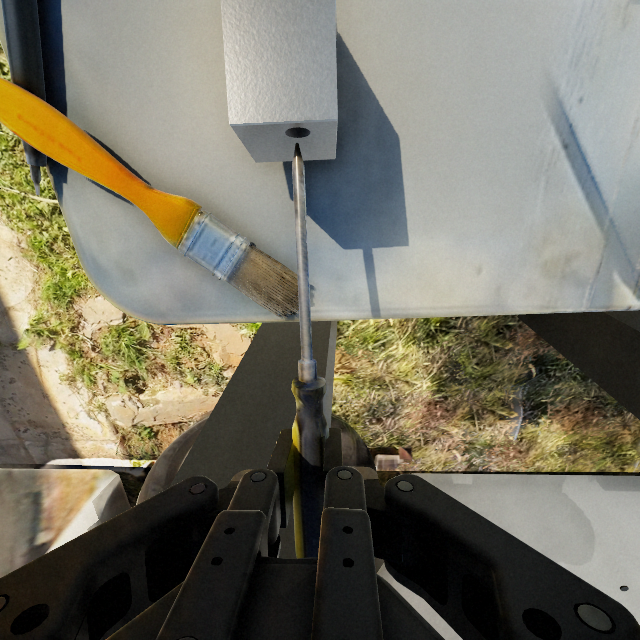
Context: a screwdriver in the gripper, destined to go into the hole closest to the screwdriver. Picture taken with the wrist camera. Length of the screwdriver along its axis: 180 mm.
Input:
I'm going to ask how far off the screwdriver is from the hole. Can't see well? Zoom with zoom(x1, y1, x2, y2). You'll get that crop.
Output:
zoom(210, 100, 350, 240)
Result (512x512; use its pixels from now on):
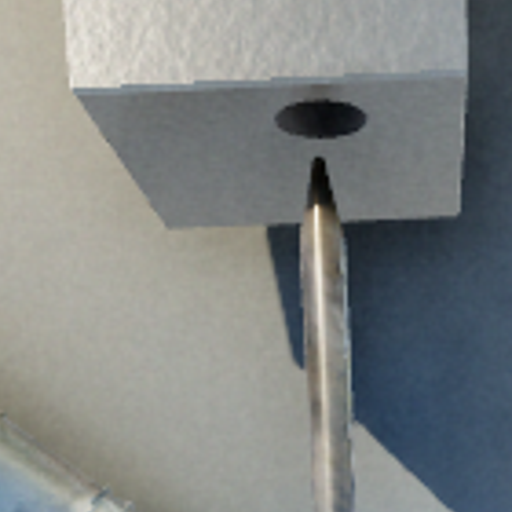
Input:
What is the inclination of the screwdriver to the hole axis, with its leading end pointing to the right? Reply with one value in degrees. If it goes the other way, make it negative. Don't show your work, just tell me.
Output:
0.1
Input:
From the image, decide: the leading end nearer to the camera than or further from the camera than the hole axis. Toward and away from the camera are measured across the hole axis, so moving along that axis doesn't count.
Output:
Further
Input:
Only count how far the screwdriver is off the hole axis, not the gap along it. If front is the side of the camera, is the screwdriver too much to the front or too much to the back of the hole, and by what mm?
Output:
Too much to the back, 5.6 mm.
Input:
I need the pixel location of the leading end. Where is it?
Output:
(318, 158)
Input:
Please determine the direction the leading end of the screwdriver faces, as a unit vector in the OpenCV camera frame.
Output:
[-0.03, -0.99, -0.17]
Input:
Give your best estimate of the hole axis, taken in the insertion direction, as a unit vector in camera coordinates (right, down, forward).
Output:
[-0.03, -0.99, -0.15]
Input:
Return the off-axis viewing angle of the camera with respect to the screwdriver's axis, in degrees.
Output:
71.8°
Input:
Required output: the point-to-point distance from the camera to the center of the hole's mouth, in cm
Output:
13.8 cm
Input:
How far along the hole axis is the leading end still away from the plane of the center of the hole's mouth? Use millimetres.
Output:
1.6 mm
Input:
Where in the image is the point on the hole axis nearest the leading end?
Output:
(321, 137)
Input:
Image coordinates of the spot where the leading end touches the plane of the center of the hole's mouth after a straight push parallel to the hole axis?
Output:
(318, 142)
